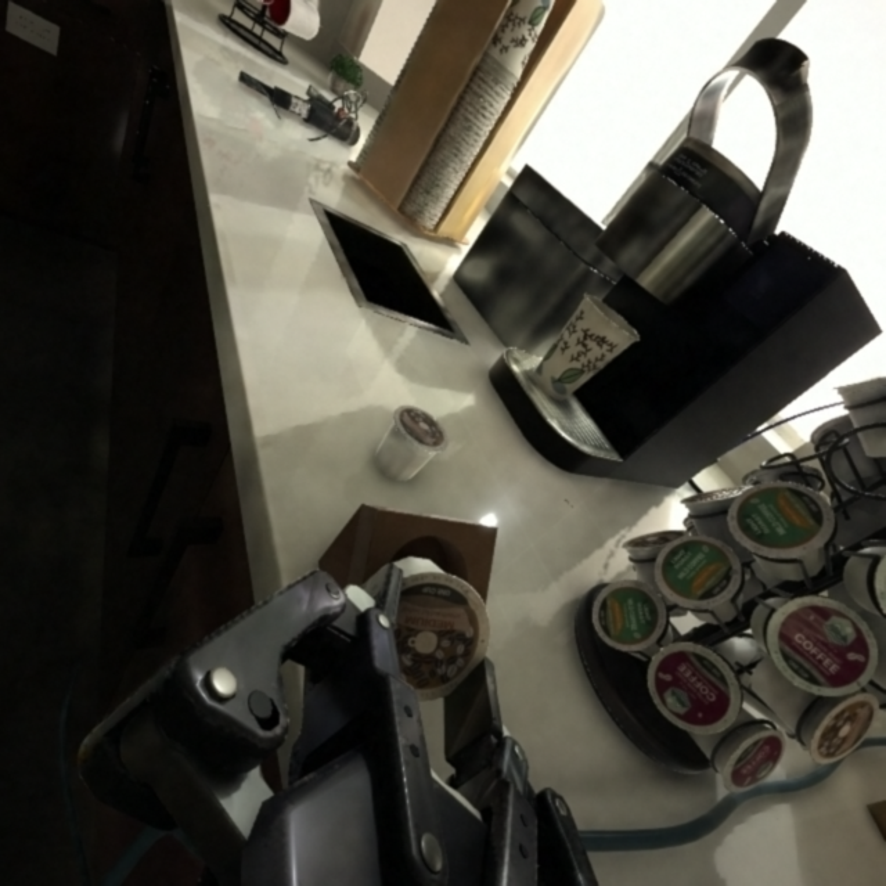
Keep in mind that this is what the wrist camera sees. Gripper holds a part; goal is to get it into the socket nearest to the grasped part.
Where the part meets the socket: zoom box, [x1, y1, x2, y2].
[290, 490, 510, 710]
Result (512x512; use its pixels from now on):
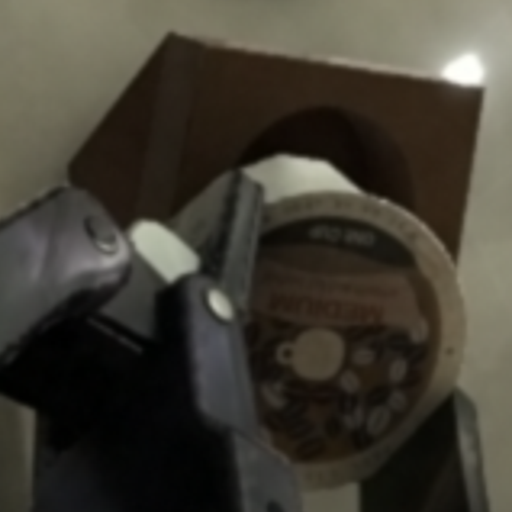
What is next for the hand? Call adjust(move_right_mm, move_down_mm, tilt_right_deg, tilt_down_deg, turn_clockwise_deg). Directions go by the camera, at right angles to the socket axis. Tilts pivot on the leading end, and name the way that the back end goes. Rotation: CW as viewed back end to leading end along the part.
adjust(9.7, -4.8, 10, -6, 0)
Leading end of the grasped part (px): (283,242)
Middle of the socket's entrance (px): (321,209)
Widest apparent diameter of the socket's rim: 212 px
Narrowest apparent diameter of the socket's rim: 188 px
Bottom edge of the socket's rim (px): (321,314)
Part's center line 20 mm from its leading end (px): (298,281)
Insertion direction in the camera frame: [-0.36, 0.05, 0.93]
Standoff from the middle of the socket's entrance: 4.6 mm
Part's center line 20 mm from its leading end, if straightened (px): (315,270)
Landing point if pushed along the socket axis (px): (277,237)
